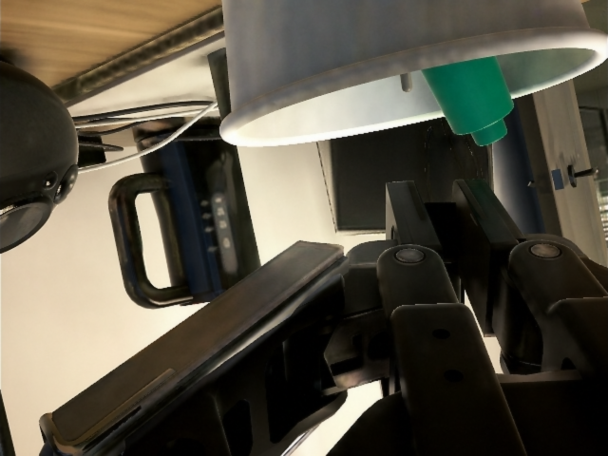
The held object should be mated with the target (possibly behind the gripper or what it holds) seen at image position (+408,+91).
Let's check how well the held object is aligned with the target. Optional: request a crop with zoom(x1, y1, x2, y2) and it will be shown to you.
zoom(330, 50, 520, 240)
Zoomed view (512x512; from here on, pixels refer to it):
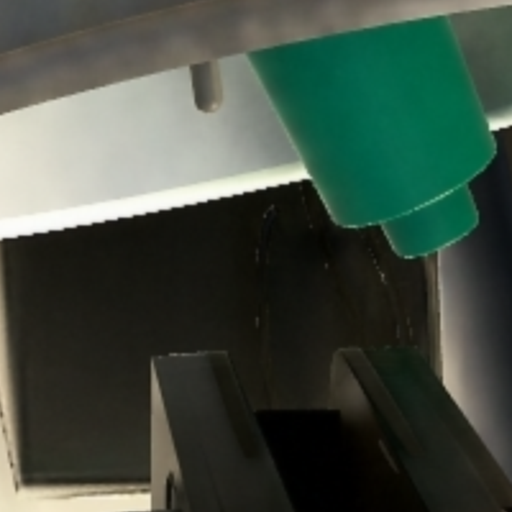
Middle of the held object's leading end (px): [278, 410]
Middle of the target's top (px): [211, 111]
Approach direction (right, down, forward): [-0.21, -0.98, -0.02]
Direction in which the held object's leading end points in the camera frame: [-0.04, -1.00, -0.05]

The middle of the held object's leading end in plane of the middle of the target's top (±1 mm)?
No
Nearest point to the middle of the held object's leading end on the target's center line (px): [275, 412]
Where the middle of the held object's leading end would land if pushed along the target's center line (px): [215, 114]
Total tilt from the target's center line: 10 degrees
